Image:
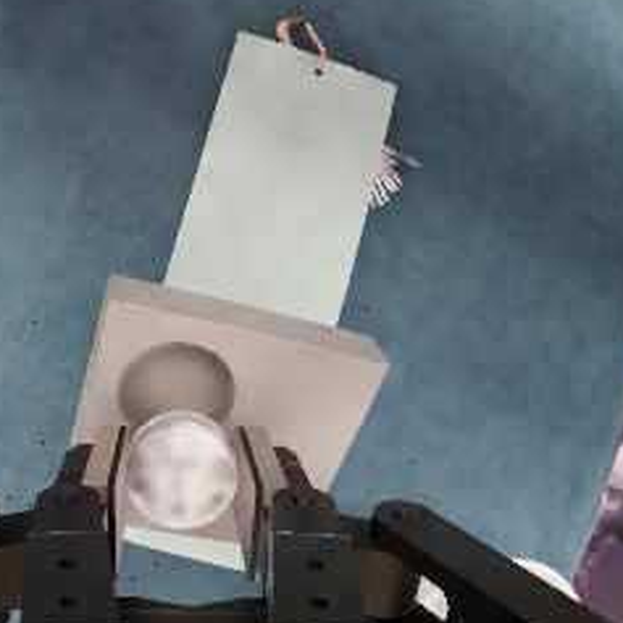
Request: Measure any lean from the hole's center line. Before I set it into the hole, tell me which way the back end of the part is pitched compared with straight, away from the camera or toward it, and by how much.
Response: Toward the camera by 21°

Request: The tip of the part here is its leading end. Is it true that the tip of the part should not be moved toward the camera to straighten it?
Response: No

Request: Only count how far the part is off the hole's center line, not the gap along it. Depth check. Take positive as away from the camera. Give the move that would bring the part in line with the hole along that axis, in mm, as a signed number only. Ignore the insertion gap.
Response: -14
